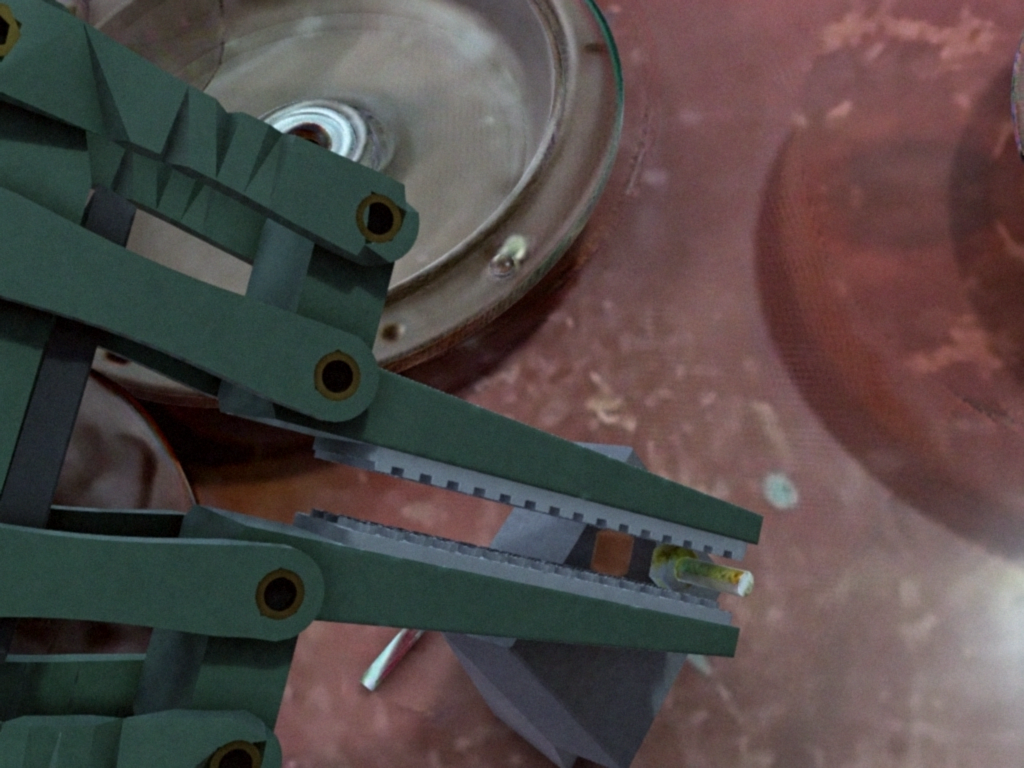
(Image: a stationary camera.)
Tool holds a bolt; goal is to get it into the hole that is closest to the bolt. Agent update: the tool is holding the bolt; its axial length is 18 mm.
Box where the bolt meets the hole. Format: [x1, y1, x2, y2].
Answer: [540, 410, 820, 690]
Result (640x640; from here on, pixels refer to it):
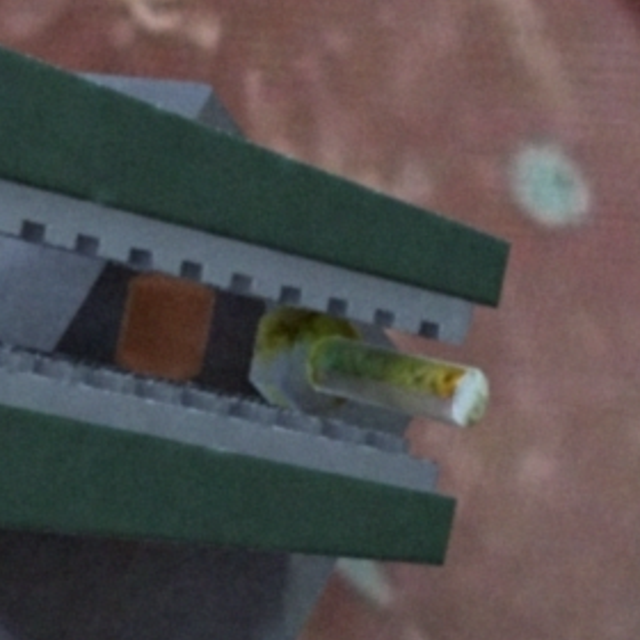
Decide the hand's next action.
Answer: Tilt the bolt's rear end 5° away from the camera, pivoting on its leading end. Shift the bolt 0.6 mm towards the camera. Then push it straight in.
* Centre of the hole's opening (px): (166,326)
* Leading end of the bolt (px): (287,354)
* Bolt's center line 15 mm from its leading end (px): (445,383)
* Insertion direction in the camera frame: [-0.68, -0.03, 0.73]
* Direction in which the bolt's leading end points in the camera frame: [-0.61, 0.00, 0.79]
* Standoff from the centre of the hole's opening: 11.5 mm
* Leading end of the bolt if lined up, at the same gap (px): (283,348)
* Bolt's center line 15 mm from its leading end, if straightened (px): (457,386)
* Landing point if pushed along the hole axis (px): (170,331)
